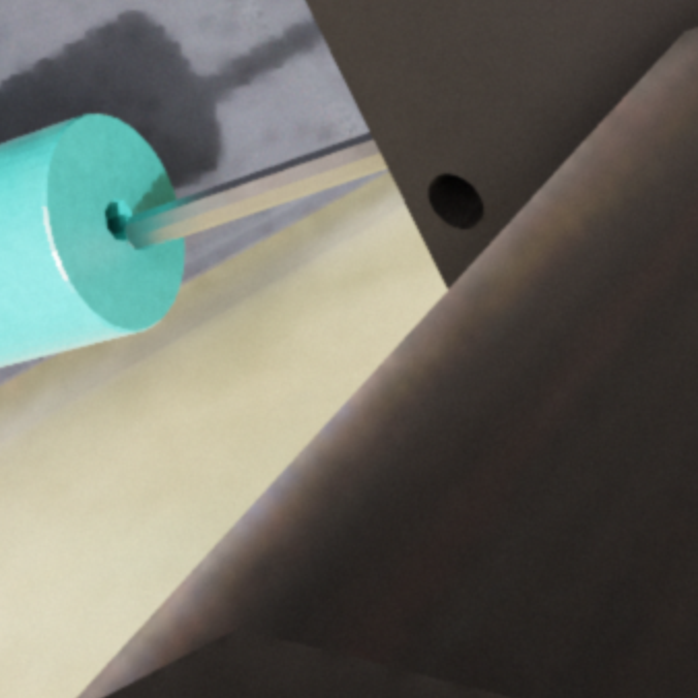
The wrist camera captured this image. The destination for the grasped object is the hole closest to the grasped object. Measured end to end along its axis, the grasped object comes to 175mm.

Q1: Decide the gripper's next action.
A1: Swing the grasped object's back end 2° down in the image and 2° towards the camera, pivoting on its leading end. Shift the grasped object 2.5 mm up in the image and 1.7 mm towards the camera. Then slide it straight in.
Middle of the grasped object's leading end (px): (131, 234)
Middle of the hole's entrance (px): (119, 219)
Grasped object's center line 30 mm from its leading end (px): (310, 172)
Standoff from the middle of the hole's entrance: 0.1 mm
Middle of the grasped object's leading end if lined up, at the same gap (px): (120, 219)
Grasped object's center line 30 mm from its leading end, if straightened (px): (309, 182)
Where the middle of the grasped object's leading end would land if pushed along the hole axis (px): (131, 235)
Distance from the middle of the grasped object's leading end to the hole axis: 3.1 mm
